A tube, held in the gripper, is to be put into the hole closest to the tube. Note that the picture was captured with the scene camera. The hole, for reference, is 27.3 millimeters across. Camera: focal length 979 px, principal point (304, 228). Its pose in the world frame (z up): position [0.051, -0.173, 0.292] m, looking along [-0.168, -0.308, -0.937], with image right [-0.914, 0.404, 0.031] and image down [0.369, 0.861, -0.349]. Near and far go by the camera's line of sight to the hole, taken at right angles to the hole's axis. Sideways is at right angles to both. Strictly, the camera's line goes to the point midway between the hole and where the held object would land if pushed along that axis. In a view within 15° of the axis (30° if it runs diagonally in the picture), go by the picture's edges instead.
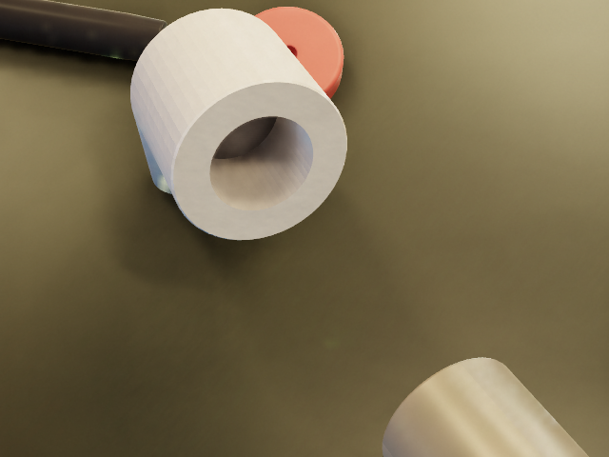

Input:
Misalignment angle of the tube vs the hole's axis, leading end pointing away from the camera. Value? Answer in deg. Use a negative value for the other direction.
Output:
-3
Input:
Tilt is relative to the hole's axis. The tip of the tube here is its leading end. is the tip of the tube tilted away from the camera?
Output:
no
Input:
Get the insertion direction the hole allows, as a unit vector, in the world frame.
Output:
[0.00, -0.86, -0.51]
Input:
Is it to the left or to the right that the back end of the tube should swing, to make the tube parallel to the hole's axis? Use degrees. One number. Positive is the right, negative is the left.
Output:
-5
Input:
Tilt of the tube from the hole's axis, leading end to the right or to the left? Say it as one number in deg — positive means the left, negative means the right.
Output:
5
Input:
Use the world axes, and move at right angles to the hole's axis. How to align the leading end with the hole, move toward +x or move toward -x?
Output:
-x
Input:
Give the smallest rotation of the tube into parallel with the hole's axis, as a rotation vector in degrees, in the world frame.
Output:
[2, 3, -5]
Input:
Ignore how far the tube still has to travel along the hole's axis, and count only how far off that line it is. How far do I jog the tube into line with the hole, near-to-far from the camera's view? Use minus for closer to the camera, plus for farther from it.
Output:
+18 mm
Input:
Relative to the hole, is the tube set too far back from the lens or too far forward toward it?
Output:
Too far forward toward the lens, 18 mm.
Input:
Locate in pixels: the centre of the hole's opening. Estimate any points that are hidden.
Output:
(262, 164)
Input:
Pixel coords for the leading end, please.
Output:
(447, 416)
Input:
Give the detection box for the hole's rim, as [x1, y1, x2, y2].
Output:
[209, 116, 313, 210]
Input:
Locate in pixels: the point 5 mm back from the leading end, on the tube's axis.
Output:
(465, 438)
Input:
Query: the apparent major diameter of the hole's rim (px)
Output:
110 px
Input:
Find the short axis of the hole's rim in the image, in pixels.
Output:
87 px
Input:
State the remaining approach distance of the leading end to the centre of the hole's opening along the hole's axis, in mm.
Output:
104 mm
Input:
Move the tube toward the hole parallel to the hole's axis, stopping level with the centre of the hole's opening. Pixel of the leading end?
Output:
(241, 108)
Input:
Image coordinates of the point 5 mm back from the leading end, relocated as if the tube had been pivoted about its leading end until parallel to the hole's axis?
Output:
(462, 439)
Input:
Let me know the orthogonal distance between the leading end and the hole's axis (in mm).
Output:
18 mm
